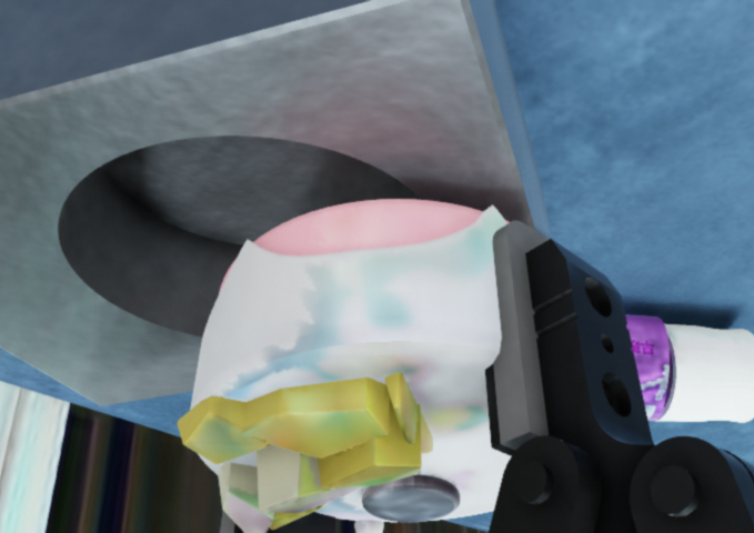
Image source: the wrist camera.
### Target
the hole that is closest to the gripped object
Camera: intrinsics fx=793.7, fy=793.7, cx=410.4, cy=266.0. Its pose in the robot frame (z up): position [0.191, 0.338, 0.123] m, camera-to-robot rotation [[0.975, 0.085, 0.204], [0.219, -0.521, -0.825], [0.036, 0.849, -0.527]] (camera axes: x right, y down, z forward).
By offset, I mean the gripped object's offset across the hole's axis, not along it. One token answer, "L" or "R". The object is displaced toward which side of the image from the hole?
R
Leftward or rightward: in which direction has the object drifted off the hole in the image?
Rightward
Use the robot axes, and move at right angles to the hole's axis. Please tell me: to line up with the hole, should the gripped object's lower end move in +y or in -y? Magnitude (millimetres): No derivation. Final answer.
1.1 mm +y
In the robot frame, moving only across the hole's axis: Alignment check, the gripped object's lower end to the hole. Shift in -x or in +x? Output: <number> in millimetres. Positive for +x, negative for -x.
-27.0
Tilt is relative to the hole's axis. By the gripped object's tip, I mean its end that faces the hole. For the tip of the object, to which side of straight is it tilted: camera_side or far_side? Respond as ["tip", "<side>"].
["tip", "far_side"]
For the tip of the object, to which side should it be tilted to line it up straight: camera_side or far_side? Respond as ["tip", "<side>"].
["tip", "camera_side"]
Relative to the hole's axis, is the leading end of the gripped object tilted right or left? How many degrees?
1.8° right
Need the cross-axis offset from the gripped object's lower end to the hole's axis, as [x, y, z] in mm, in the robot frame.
[-27.0, 1.1, 0.0]
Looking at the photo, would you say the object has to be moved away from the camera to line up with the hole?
No
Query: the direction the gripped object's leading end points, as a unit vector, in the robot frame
[0.04, -0.08, -1.00]
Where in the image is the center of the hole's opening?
(259, 260)
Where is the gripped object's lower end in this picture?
(397, 310)
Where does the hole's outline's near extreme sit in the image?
(244, 135)
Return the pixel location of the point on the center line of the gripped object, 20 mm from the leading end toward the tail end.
(398, 403)
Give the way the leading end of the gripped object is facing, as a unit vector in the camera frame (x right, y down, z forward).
[-0.01, -0.80, 0.60]
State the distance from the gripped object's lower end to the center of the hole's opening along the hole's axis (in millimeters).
7.9
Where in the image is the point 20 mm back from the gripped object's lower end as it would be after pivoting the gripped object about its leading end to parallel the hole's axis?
(400, 407)
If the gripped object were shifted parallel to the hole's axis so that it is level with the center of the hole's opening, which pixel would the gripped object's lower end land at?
(396, 275)
